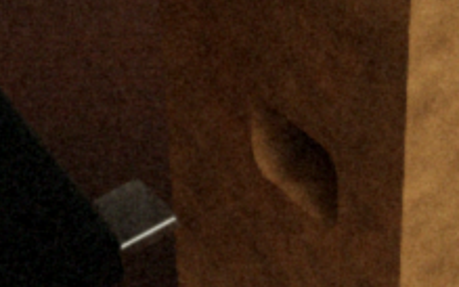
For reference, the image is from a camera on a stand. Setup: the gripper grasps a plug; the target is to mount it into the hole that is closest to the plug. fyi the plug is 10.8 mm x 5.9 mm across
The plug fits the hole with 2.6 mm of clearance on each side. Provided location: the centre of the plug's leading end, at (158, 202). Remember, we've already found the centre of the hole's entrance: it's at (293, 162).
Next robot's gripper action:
Swing the plug's tail end 4° up in the image and 4° closer to the camera, pivoting on its leading end. Twist it 2° counterclockwise, as seen from its tail end. Move the plug 2.2 mm down in the image and 2.7 mm farther from the camera. Then push it straight in.
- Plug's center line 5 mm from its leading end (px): (116, 225)
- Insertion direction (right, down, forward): [0.72, -0.36, 0.59]
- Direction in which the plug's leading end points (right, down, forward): [0.73, -0.43, 0.53]
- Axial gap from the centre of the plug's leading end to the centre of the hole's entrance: 17.6 mm
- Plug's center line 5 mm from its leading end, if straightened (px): (116, 221)
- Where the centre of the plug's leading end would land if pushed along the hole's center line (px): (295, 139)
